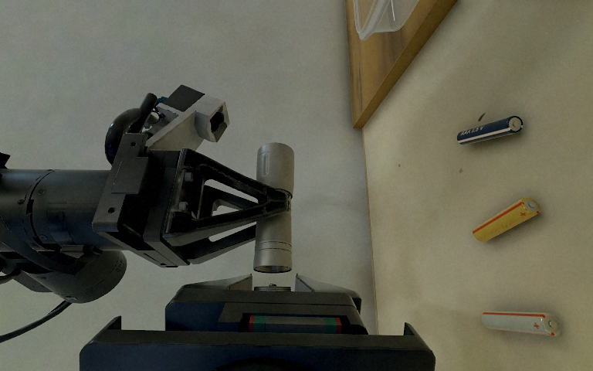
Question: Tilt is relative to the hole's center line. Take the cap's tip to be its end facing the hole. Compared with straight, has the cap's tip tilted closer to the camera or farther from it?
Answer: Closer to the camera.
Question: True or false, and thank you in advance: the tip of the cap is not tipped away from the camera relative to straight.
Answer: True
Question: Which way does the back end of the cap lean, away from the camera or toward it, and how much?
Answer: Away from the camera, 7 degrees.
